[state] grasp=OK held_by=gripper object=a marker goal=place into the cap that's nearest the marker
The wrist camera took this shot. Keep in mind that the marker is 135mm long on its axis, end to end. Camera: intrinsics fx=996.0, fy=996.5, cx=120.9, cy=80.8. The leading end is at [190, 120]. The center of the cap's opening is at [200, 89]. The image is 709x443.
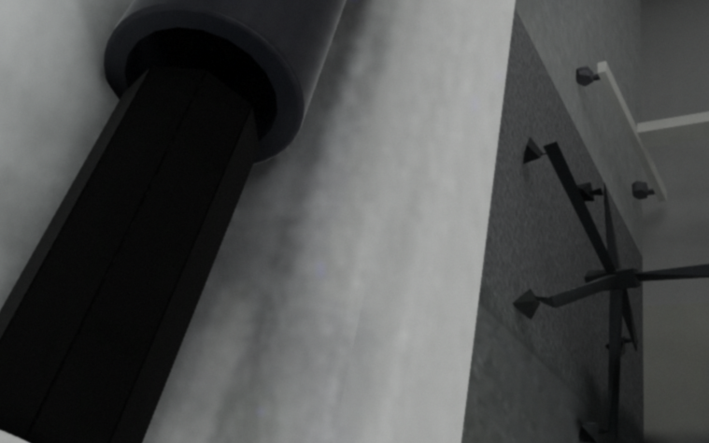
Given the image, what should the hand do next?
Shift the marker 2 mm nearer to the camera. Then push it straight in.
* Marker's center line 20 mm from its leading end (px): [111, 283]
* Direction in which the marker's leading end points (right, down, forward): [0.37, -0.63, 0.68]
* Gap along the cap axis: 3 mm
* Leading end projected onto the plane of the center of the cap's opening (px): [200, 102]
